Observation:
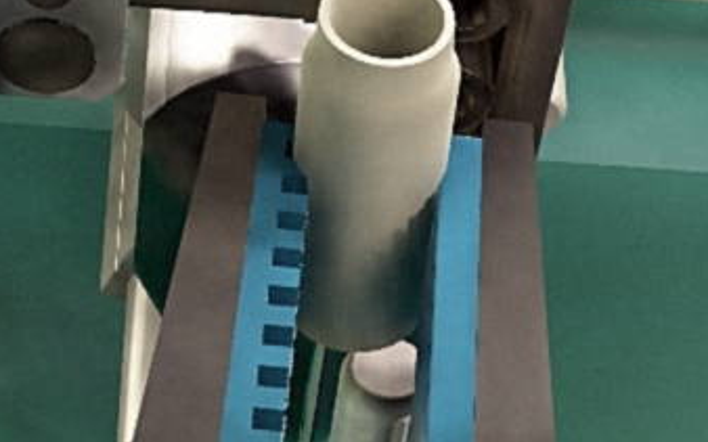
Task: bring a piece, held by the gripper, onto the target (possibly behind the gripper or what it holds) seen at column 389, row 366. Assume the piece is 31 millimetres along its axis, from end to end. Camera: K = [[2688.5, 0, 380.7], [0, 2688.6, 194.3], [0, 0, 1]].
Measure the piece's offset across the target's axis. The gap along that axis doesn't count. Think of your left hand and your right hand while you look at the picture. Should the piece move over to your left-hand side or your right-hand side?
It should move over to the right-hand side.
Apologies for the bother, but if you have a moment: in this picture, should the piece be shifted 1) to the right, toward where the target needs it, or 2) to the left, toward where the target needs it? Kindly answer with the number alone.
1
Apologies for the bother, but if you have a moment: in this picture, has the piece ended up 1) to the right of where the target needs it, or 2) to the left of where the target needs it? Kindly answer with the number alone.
2
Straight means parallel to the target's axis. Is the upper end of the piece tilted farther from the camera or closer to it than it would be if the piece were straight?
closer
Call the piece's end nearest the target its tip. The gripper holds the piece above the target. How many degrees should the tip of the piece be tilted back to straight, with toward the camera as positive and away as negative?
+2°
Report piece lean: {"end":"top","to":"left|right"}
{"end":"top","to":"left"}
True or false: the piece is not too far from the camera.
False
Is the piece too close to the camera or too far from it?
Too far
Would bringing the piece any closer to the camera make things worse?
No
